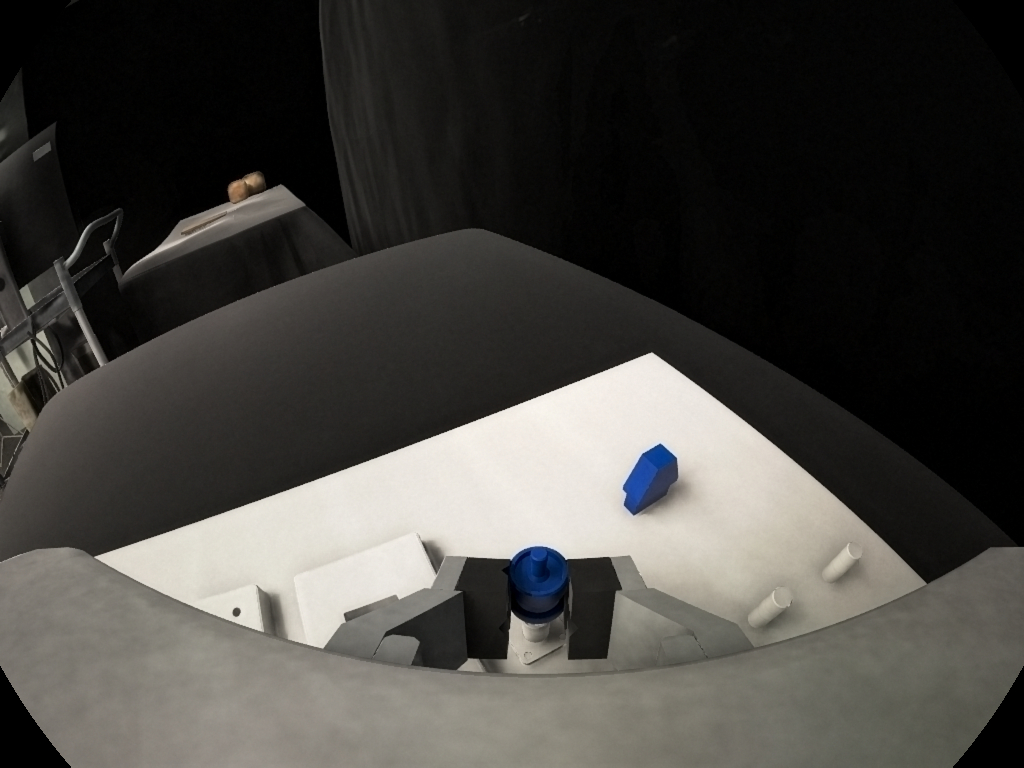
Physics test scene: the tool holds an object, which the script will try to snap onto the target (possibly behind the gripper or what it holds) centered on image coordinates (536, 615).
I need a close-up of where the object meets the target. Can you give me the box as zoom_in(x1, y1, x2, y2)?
zoom_in(490, 560, 620, 690)
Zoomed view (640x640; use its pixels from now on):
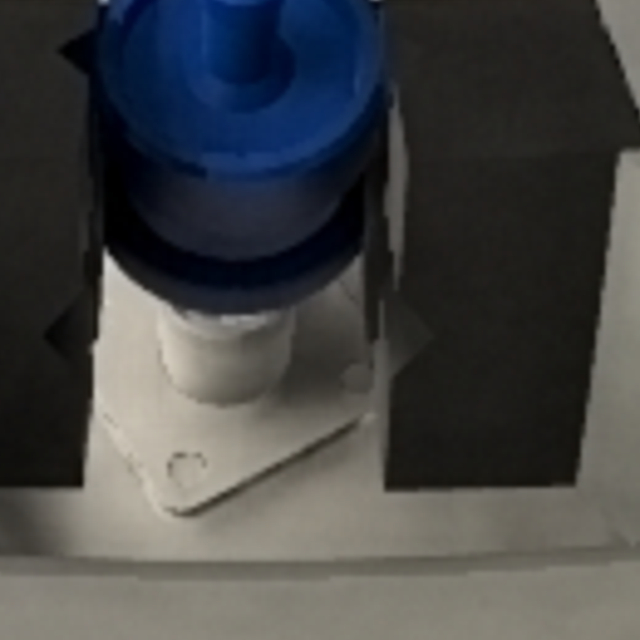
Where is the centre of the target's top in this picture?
(227, 273)
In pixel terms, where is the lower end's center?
(233, 191)
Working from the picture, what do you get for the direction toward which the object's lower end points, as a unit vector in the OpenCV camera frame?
[0.03, 0.84, 0.55]
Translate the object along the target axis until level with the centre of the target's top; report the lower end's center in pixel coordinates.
(230, 300)
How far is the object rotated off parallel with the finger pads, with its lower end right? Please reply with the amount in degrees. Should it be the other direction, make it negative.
-0.1
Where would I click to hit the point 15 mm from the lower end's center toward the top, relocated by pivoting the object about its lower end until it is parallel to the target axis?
(236, 68)
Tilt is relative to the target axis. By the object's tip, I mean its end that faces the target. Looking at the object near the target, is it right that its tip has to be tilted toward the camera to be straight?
No
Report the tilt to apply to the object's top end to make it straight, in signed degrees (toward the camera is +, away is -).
+4.6°
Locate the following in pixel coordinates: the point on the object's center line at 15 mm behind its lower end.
(240, 44)
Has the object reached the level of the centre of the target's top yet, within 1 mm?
no
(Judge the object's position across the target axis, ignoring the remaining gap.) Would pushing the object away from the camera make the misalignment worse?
No
